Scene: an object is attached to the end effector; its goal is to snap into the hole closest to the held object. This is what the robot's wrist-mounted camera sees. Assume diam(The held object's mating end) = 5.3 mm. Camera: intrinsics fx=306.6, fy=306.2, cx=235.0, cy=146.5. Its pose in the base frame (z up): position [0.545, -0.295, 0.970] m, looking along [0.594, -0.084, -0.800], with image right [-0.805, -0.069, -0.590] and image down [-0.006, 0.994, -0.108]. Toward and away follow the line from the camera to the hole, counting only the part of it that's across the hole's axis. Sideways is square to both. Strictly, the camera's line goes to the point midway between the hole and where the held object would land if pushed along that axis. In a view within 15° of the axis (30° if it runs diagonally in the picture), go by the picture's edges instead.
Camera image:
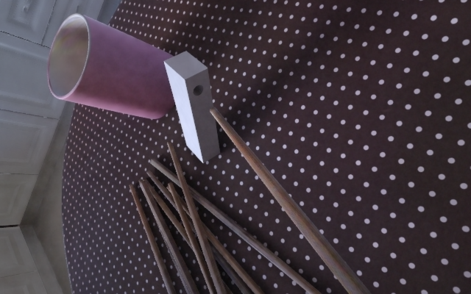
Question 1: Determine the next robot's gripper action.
Tilt the object's back end 6° up in the image and 6° away from the camera, pivoting on its leading end. Shift the object 4 mm up in the image and 2 mm away from the camera. Then guide it straight in.

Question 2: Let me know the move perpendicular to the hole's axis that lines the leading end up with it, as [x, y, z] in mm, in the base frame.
[-1.7, -2.4, -2.9]

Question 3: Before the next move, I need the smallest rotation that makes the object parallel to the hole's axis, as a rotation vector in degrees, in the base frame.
[-4, -6, 5]

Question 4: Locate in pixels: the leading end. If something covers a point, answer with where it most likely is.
[212, 109]

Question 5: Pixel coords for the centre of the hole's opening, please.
[198, 90]

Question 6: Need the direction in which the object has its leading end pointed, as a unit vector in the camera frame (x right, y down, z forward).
[-0.49, -0.63, 0.60]

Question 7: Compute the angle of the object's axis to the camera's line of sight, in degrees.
45°

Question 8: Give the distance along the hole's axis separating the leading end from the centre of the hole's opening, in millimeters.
25 mm

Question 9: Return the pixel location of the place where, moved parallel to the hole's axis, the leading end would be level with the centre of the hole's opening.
[193, 92]
